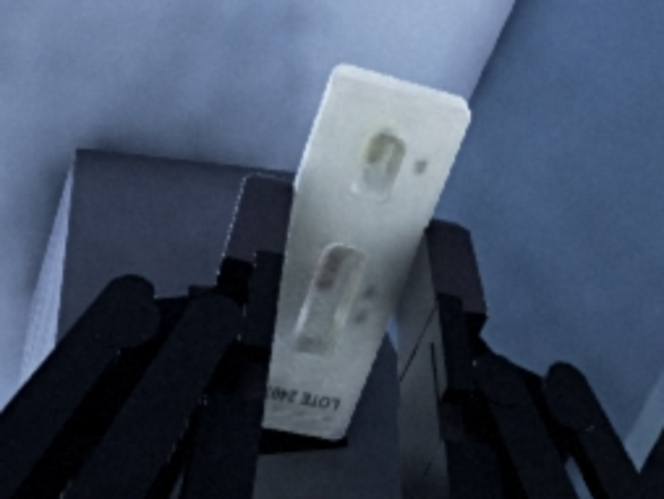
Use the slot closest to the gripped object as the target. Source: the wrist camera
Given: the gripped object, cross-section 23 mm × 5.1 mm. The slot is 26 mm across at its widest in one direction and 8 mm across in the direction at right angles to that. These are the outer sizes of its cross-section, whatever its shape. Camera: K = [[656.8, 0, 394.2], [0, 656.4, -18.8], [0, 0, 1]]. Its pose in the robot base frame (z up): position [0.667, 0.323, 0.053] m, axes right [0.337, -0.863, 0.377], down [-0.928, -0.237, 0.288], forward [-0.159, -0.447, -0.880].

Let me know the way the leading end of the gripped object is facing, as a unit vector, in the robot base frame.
[-1.00, -0.04, -0.05]
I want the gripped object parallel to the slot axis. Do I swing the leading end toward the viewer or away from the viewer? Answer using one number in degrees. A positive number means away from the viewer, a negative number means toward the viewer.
-3
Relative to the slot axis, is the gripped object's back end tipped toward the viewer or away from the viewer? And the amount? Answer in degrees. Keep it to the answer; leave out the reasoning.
Toward, 3°
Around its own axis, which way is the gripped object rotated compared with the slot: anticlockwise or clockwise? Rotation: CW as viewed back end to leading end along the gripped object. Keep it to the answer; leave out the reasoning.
Clockwise
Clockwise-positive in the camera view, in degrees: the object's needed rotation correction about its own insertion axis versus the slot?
-17°
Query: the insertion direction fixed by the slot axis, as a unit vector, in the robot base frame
[-1.00, -0.01, 0.00]
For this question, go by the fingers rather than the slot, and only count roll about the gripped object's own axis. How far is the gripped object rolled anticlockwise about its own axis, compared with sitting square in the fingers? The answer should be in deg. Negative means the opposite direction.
0
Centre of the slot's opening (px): [278, 432]
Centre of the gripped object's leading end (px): [281, 419]
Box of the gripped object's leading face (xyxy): [216, 395, 342, 443]
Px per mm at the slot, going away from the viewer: 4.7
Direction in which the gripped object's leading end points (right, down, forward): [-0.32, 0.92, 0.22]
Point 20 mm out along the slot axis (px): [313, 340]
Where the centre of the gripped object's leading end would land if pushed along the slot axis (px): [276, 431]
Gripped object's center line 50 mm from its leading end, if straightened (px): [371, 176]
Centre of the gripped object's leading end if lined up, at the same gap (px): [283, 420]
